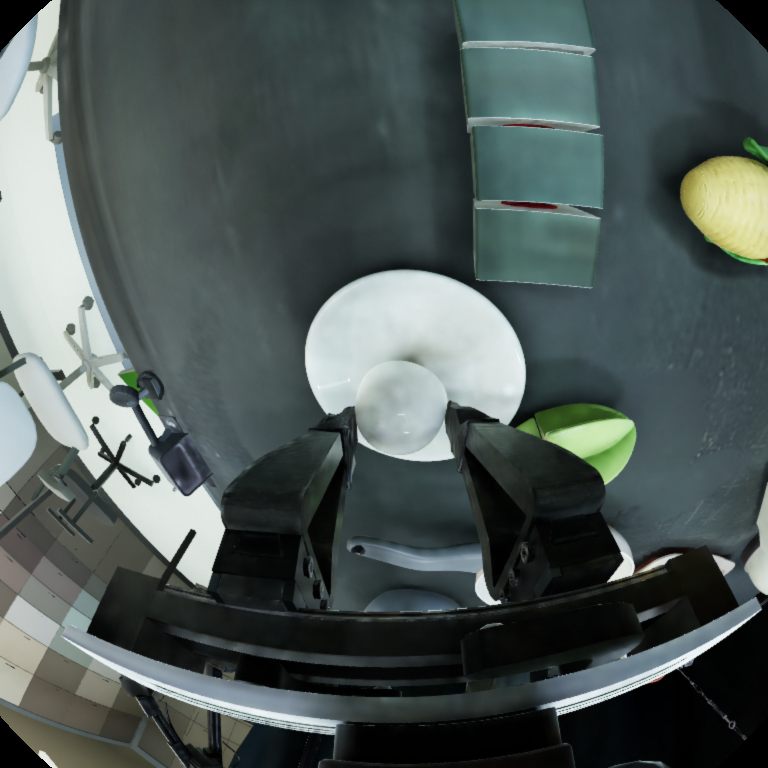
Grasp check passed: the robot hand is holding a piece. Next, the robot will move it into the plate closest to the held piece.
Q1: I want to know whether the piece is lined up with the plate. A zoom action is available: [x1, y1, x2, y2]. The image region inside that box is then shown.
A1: [260, 190, 630, 560]
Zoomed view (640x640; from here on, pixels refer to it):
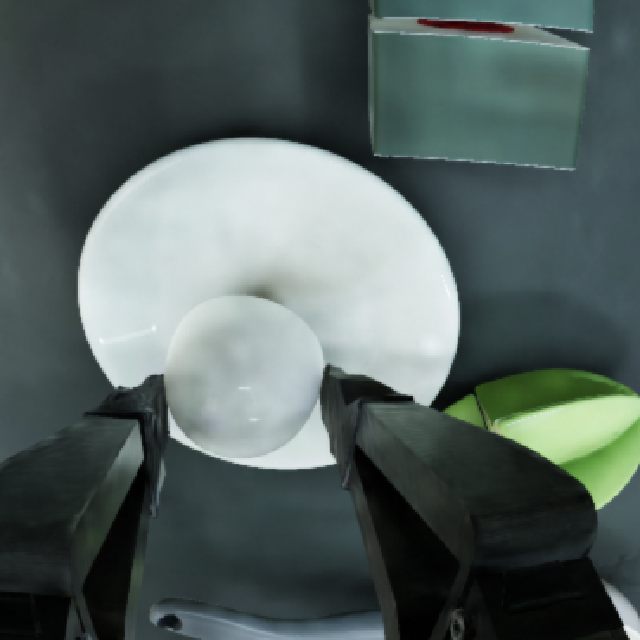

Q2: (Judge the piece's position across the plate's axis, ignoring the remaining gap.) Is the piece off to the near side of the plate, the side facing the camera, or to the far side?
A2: far

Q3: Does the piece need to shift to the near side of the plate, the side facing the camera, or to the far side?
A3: near

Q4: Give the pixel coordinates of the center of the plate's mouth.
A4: (258, 332)

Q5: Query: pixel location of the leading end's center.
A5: (247, 359)

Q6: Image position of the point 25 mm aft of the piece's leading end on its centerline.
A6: (226, 428)

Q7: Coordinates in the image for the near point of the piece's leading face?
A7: (265, 297)

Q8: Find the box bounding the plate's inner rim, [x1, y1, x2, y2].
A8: [92, 165, 435, 457]

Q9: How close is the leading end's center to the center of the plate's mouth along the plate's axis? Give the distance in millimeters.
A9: 7.5 mm

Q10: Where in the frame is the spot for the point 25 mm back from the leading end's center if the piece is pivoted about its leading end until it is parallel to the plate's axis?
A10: (227, 428)

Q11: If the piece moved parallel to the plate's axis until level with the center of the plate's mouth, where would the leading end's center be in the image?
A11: (252, 342)

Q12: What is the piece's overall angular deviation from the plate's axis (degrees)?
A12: 0.5 degrees
